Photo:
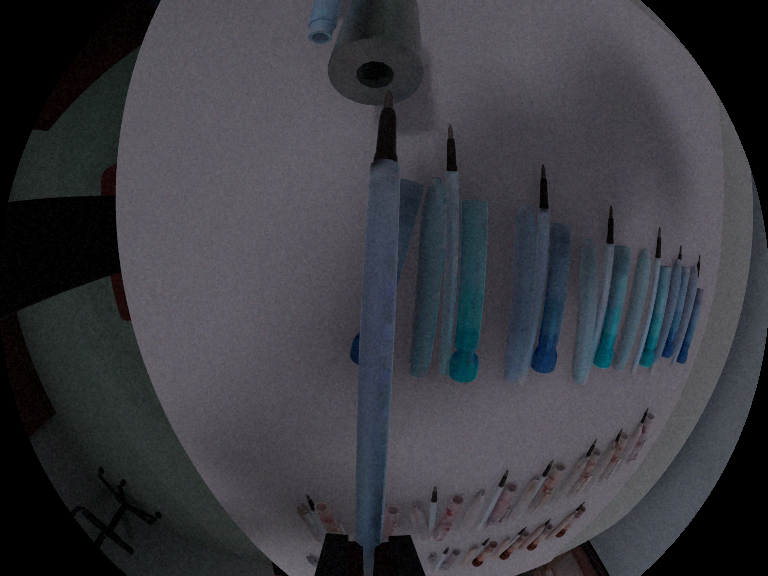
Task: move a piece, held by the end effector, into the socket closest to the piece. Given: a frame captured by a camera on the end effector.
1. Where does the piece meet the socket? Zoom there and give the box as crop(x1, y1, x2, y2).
crop(290, 30, 490, 230)
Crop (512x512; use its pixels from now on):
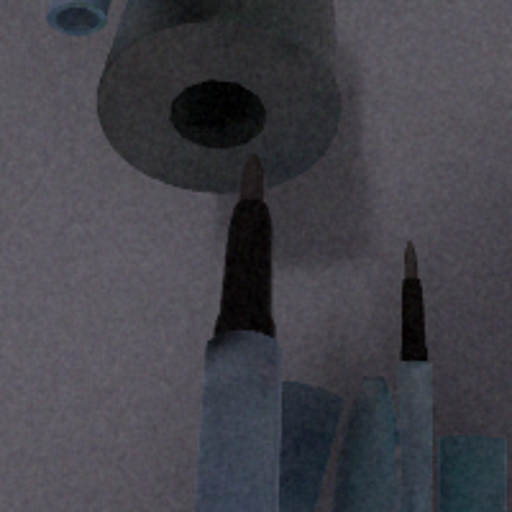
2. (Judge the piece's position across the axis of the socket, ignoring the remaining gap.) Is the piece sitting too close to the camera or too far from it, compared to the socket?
Too close
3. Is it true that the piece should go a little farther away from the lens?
Yes
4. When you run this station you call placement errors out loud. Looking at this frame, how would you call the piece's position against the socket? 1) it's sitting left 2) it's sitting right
2
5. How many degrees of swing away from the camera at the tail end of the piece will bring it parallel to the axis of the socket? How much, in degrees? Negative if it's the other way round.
-0.5
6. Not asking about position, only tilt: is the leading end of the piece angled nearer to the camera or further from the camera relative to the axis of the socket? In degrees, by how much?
Nearer, 0.5 deg
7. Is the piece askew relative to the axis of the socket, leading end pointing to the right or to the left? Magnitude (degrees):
Left, 0.3 deg
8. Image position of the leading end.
(254, 155)
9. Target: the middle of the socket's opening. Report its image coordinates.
(217, 115)
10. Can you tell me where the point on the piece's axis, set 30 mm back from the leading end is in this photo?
(237, 465)
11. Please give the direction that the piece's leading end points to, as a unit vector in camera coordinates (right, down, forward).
[0.05, -0.99, 0.10]
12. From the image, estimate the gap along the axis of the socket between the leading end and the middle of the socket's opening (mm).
8.3 mm
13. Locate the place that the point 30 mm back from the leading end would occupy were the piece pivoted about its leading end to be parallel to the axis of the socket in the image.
(235, 463)
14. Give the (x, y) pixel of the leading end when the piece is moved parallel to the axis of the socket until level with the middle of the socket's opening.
(257, 102)
